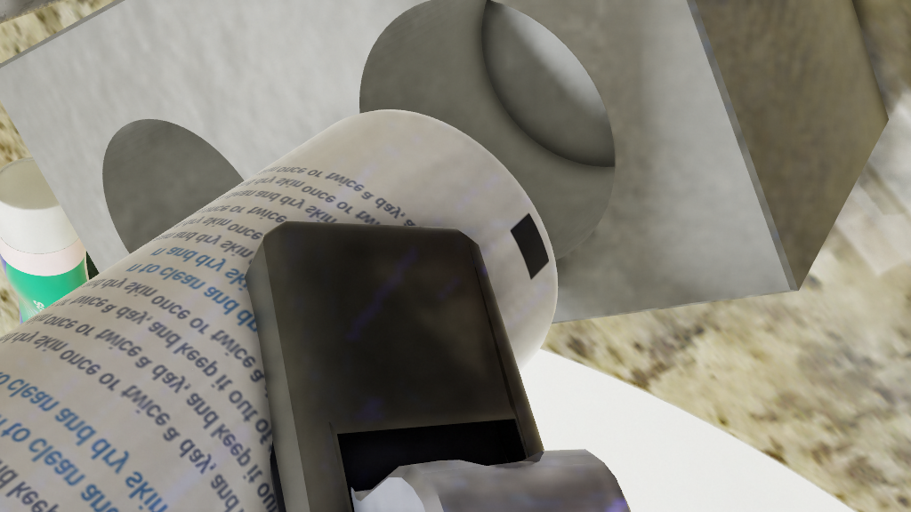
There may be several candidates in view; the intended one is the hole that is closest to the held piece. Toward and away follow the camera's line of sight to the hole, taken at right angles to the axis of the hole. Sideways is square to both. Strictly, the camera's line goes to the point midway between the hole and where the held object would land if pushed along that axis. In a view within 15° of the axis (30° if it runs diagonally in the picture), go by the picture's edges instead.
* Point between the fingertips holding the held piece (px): [298, 342]
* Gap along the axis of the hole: 20.0 mm
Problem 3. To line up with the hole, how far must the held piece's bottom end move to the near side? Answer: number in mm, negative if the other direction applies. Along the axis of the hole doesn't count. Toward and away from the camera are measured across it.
-0.3
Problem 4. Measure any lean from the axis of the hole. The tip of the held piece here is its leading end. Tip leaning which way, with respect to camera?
Toward the camera.
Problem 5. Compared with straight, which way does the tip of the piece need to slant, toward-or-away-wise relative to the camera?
Away from the camera
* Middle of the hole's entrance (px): [479, 140]
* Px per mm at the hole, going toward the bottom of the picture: 7.2
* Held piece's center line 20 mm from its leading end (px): [337, 323]
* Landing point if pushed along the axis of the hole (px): [509, 174]
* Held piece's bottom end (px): [435, 239]
